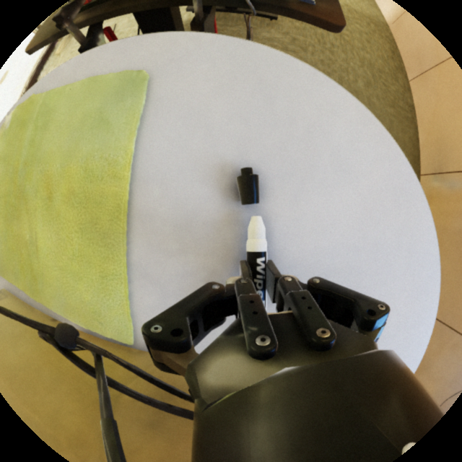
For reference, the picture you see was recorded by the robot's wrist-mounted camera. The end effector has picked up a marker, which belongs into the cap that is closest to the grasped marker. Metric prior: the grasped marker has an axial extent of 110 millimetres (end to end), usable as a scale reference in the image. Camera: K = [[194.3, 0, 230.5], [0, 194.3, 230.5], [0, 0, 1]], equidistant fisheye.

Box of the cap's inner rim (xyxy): [241, 202, 259, 204]
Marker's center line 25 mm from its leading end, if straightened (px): (259, 245)
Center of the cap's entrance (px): (250, 203)
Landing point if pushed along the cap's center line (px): (255, 203)
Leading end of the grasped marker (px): (256, 216)
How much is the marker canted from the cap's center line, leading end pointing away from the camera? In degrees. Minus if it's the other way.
10.2
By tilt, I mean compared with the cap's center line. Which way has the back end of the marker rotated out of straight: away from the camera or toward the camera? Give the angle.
Toward the camera, 10.2°
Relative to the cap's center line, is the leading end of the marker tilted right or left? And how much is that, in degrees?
4.7° right
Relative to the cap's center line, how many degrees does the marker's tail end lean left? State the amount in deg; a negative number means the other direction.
4.7
